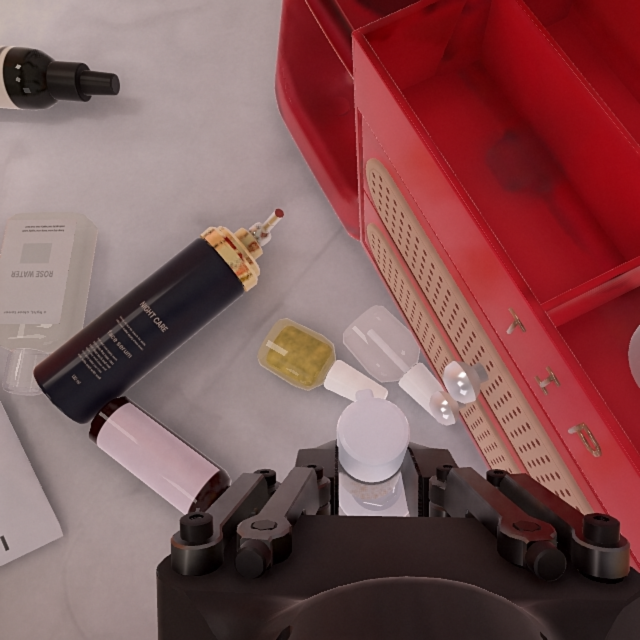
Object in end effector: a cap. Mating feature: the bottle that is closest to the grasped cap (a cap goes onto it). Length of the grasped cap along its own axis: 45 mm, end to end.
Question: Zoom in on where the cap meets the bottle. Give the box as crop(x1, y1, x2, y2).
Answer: crop(300, 380, 440, 520)
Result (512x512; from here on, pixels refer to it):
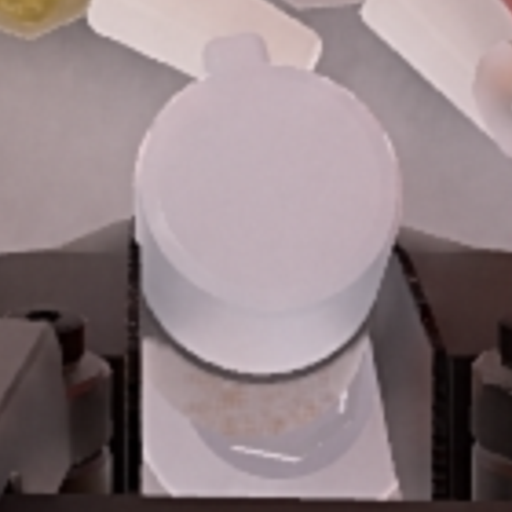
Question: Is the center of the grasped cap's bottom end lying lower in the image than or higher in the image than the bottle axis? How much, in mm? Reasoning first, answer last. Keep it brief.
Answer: Bottom at (248, 320), bottle at (278, 368)
Gap along the axis ≈ 20.3 mm
Pushed straight on, it lands at (249, 334)
Its miss has a component of 33.9 px up in the image
Scale that way ≈ 8.96 px/mm
Offset = 33.9 / 8.96 = 3.8 mm
Answer: Higher, 3.8 mm
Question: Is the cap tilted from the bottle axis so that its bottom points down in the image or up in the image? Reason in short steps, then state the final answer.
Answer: Bottom at (248, 320)
30 mm back along its center line: (261, 233)
If it were straight, that would be at (246, 295)
The difference has a component of 62.7 px up in the image
At about 10.81 px/mm, that's 62.7 / 10.81 = 5.8 mm
Its rear end leans asin(5.8 / 30) = 11° that way, so its bottom points down in the image
Answer: Down
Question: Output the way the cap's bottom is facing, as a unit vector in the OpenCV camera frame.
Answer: [0.03, 0.49, 0.87]
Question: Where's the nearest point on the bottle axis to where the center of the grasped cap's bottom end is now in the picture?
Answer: (280, 356)
